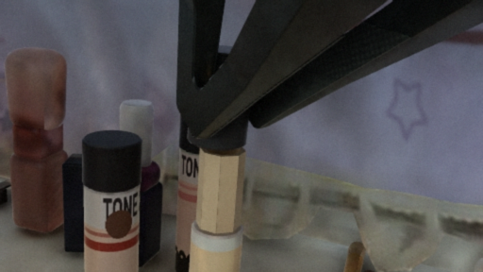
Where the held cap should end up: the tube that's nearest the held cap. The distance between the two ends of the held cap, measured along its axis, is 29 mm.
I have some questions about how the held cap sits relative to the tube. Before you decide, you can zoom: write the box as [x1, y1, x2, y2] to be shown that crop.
[120, 20, 270, 170]
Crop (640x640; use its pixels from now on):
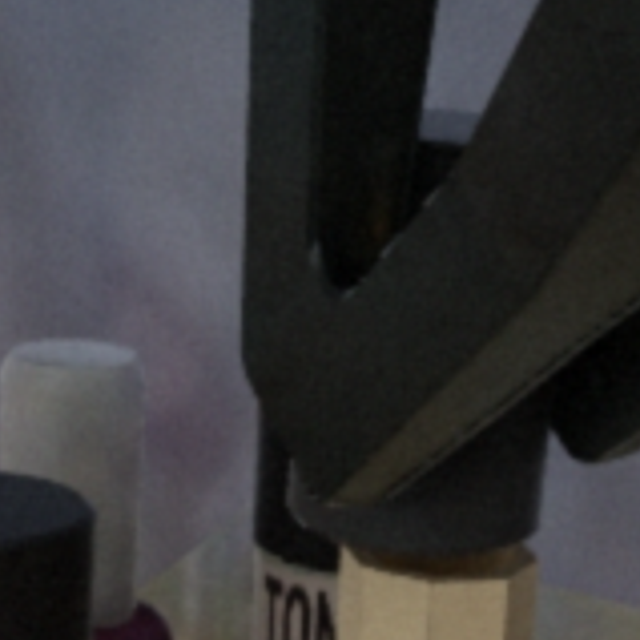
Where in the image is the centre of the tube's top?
[439, 550]
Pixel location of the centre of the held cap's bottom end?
[413, 520]
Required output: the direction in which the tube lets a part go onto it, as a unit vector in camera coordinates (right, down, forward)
[-0.08, 0.95, 0.29]
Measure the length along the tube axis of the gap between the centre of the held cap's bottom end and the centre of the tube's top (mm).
1.2 mm
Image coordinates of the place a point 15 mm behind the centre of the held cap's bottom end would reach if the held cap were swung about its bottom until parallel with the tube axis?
[426, 320]
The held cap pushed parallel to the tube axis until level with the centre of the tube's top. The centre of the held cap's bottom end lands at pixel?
[412, 535]
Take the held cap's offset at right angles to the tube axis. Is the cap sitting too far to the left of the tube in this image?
Yes
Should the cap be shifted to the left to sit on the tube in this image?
No
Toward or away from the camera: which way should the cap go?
Toward the camera
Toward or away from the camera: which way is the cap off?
Away from the camera
